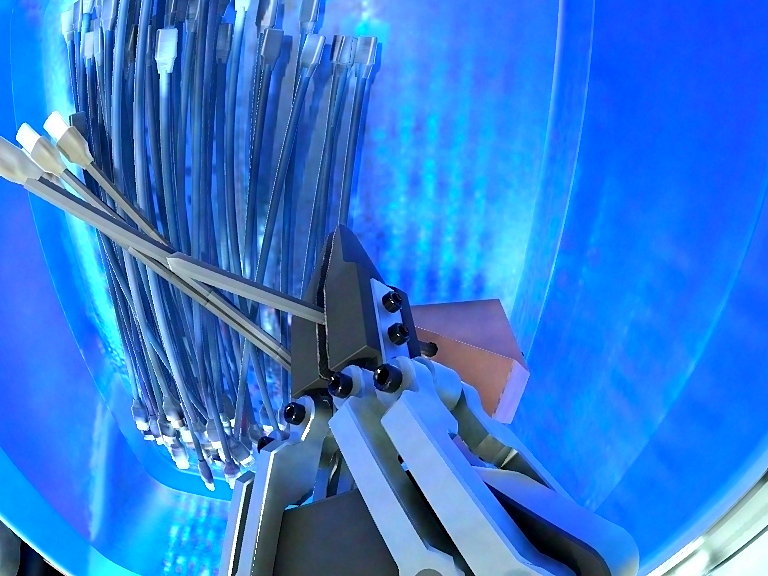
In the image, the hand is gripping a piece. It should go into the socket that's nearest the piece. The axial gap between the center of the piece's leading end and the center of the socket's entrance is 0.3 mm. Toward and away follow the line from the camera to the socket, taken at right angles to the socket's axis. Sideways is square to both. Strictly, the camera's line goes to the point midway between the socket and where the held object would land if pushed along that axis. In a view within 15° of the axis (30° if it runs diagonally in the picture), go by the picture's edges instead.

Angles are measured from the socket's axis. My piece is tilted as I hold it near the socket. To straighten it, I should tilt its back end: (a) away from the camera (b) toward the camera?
b

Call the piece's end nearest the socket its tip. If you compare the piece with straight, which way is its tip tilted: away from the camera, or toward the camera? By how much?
Toward the camera, 11 degrees

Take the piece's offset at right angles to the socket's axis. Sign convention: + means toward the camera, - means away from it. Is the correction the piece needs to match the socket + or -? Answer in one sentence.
The correction is +.

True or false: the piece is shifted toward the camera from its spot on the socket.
False

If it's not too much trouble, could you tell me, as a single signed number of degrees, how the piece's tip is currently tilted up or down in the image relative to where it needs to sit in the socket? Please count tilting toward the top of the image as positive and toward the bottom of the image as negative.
+6°

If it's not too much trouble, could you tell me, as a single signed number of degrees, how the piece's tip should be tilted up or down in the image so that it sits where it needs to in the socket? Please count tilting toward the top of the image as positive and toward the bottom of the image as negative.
-6°

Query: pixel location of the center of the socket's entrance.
[430, 349]

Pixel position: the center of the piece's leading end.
[424, 348]

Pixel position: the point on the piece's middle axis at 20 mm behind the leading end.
[385, 336]

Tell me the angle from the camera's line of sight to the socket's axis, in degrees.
26

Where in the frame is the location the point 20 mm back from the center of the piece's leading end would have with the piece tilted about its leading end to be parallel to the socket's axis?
[398, 334]

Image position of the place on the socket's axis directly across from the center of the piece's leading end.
[430, 349]

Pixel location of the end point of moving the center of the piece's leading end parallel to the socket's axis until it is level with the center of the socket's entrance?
[425, 348]
